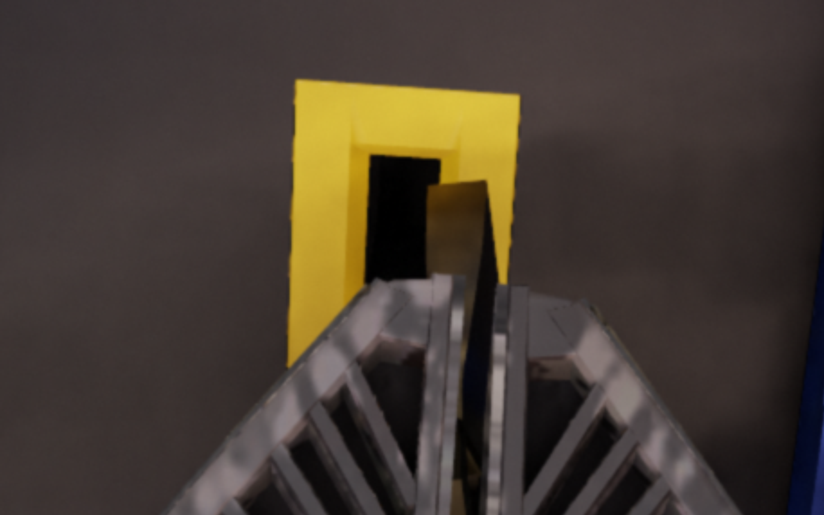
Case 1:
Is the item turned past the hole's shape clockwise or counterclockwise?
counterclockwise

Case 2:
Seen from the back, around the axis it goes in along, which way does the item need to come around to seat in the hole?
Clockwise

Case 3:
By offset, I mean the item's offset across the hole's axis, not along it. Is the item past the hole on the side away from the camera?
No

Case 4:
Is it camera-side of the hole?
Yes.

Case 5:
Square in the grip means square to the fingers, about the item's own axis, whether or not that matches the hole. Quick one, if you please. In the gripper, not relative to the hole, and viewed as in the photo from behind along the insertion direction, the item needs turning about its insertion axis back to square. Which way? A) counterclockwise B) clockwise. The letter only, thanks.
B

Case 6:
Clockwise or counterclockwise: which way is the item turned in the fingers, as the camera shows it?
counterclockwise

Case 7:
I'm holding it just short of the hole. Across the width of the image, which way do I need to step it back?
To the left.

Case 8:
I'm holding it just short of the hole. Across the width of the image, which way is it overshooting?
To the right.

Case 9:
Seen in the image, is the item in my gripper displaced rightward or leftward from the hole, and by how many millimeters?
Rightward, 5.2 mm
